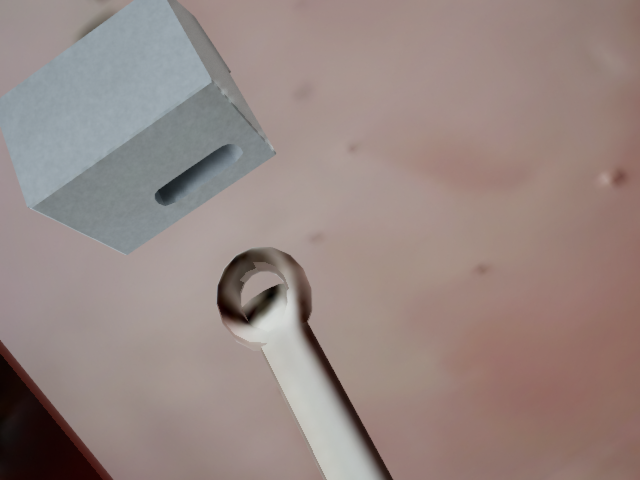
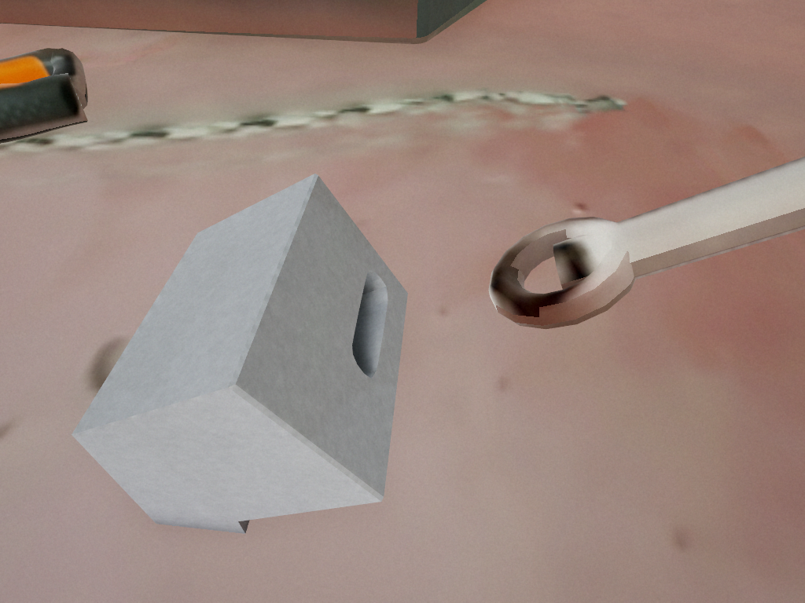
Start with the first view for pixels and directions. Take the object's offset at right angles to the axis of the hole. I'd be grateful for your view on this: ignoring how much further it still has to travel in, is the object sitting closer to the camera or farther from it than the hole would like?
farther
